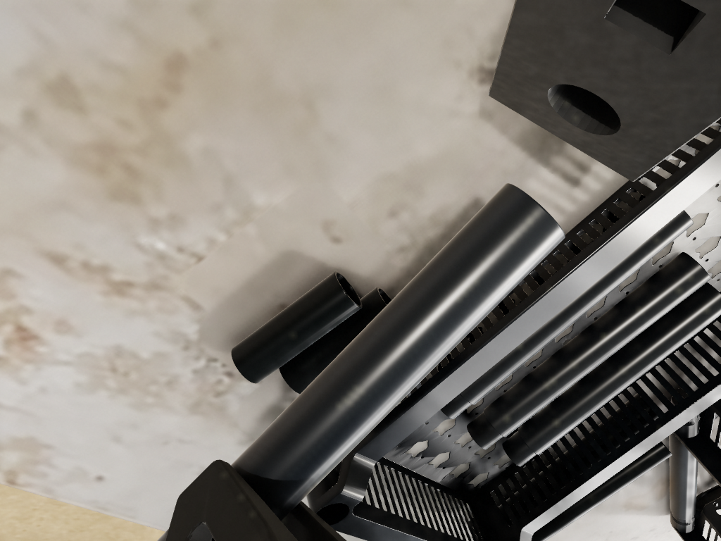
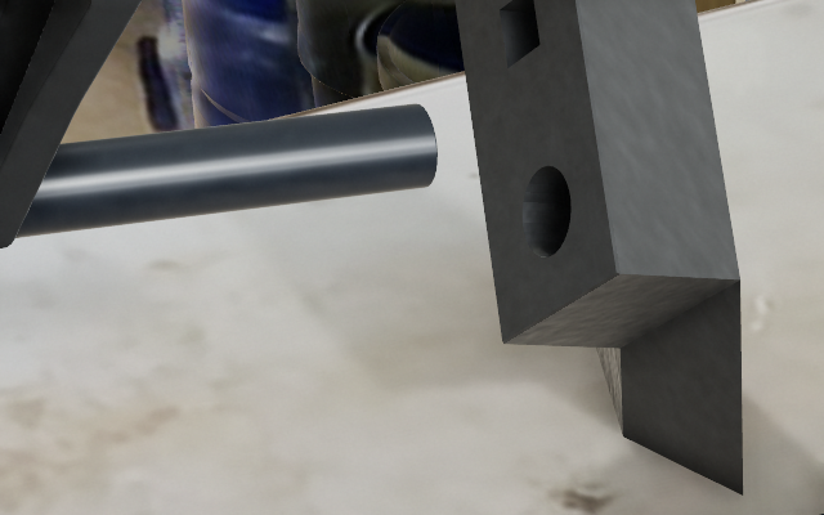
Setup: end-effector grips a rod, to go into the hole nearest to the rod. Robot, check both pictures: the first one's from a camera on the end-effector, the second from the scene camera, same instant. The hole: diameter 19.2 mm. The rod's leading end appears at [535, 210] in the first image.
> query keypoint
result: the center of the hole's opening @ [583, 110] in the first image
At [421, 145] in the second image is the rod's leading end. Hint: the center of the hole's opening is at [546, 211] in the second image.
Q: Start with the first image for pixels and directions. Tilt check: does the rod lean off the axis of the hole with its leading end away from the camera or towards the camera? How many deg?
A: Towards, 6 degrees
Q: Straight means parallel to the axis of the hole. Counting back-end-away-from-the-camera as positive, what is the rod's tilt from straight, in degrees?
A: 6 degrees
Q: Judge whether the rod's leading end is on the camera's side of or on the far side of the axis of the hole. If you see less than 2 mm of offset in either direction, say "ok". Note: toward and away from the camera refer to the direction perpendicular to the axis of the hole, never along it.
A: Camera's side
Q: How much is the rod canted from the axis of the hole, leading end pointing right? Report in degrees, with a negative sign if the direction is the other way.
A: 11
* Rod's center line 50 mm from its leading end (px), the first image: [377, 370]
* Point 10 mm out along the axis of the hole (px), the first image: [560, 144]
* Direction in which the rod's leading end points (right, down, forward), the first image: [0.69, -0.72, -0.10]
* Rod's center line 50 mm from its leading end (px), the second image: [190, 172]
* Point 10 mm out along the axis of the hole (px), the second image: [505, 209]
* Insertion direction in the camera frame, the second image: [0.87, 0.04, 0.49]
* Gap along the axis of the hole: 0.0303 m
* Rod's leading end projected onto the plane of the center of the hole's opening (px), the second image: [546, 154]
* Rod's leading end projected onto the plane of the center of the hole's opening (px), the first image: [610, 97]
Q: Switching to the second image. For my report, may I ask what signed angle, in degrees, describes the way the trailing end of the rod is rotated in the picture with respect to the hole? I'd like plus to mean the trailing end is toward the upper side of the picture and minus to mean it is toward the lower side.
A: -10°
